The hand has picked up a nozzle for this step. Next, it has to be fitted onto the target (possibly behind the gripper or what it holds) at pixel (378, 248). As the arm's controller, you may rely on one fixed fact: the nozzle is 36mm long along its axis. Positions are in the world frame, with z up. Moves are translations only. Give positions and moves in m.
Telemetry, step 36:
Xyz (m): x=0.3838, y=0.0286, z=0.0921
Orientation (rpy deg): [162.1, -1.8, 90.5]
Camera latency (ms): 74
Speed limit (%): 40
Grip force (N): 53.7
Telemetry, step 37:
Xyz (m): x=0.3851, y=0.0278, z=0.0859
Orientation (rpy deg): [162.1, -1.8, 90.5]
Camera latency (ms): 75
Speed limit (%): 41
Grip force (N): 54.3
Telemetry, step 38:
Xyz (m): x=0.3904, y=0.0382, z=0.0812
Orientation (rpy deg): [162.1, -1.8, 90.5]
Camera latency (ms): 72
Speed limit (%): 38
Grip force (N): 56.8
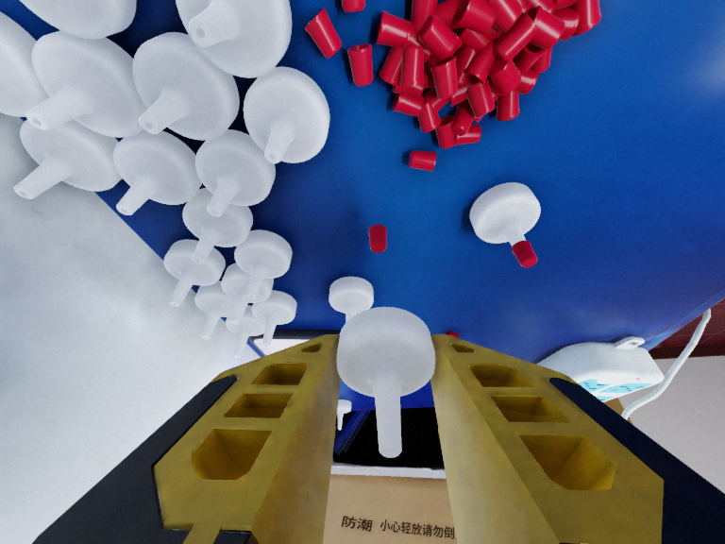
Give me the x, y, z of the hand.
x=0.3904, y=0.0382, z=0.0812

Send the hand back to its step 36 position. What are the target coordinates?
x=0.3838, y=0.0286, z=0.0921
